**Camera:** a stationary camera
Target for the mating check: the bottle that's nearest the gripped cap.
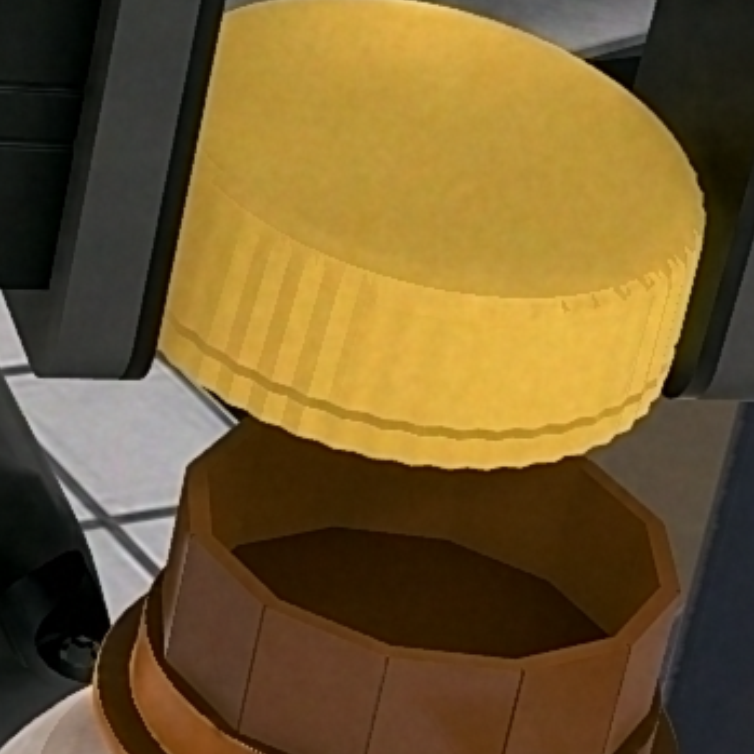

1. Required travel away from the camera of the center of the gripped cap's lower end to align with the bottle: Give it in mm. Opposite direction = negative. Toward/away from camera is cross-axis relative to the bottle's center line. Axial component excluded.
-14.6
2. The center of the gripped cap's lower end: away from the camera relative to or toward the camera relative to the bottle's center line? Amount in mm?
Away, 14.6 mm
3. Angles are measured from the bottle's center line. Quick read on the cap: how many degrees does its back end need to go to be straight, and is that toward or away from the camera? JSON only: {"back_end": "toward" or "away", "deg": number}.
{"back_end": "away", "deg": 5}
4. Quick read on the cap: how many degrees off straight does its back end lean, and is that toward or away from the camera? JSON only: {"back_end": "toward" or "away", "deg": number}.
{"back_end": "toward", "deg": 5}
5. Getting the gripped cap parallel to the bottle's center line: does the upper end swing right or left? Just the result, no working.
Left
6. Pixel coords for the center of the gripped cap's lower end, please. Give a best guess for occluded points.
[391, 298]
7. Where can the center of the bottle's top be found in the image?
[434, 528]
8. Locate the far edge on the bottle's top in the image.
[459, 410]
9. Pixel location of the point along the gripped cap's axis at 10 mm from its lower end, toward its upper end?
[424, 179]
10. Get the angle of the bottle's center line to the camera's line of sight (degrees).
60°
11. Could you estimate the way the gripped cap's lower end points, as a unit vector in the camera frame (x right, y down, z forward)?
[-0.31, 0.81, 0.50]
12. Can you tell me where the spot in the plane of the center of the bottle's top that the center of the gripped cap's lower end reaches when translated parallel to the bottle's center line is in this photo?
[367, 406]
